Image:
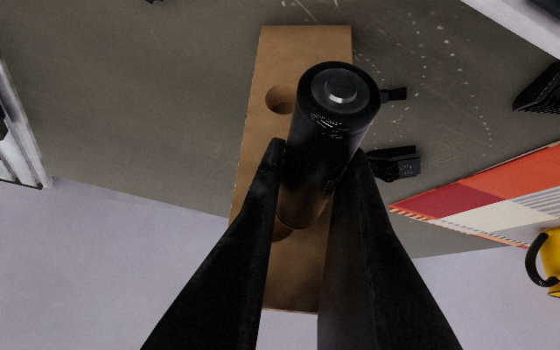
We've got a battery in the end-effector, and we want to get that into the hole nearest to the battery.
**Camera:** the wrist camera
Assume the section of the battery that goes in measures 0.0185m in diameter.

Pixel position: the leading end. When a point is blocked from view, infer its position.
[296, 208]
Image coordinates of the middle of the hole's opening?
[272, 218]
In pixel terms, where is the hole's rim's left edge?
[248, 222]
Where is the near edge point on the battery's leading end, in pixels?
[301, 230]
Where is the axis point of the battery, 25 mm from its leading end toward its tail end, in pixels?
[307, 180]
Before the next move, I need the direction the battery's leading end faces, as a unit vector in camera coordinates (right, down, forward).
[-0.09, 0.47, 0.88]
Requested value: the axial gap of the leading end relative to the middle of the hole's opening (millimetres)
4.9
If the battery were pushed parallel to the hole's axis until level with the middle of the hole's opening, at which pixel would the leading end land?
[297, 212]
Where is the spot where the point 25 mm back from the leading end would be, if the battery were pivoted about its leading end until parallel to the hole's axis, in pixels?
[294, 182]
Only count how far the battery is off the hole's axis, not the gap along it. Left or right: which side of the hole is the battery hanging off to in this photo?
right
